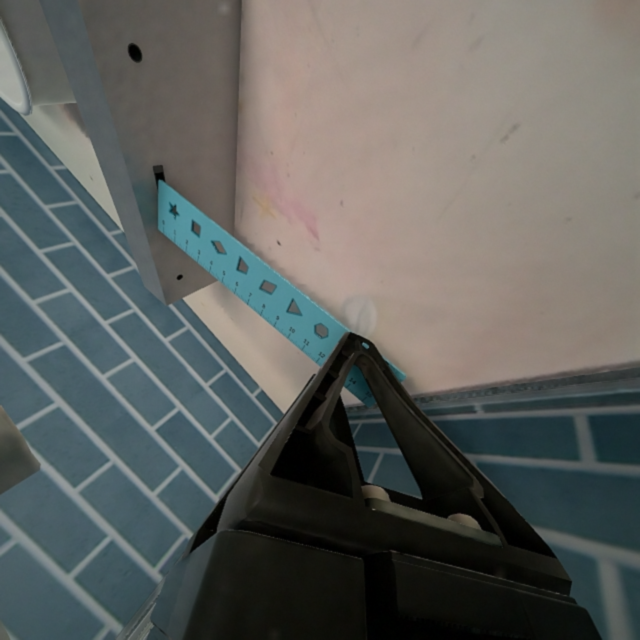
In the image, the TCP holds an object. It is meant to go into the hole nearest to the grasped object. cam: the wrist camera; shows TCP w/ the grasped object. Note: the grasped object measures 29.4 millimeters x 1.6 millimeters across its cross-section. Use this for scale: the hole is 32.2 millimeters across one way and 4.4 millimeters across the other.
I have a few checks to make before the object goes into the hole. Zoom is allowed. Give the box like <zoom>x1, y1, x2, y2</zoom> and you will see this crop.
<zoom>120, 150, 330, 360</zoom>
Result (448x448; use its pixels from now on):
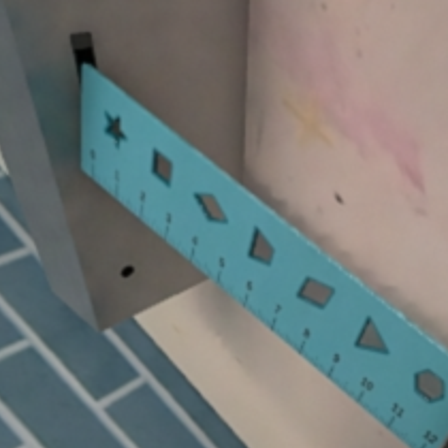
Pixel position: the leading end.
(84, 119)
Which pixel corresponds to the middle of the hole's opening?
(95, 110)
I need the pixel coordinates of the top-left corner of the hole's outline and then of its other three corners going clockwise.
(74, 49), (91, 47), (113, 161), (98, 165)
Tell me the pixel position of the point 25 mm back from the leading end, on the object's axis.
(147, 171)
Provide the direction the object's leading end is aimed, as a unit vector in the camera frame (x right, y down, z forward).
[-0.77, -0.62, 0.15]
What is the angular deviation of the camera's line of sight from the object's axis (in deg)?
41
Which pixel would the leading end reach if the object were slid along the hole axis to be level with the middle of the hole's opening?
(80, 116)
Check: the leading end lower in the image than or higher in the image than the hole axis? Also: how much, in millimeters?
3.6 mm lower
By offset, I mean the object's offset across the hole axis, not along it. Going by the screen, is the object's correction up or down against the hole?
The correction is up on the screen.
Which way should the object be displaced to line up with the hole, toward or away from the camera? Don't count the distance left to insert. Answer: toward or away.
away
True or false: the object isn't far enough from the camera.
True
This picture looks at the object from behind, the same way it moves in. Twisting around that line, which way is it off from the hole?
Clockwise.
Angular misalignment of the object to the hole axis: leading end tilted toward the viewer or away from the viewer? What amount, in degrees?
1 degree toward
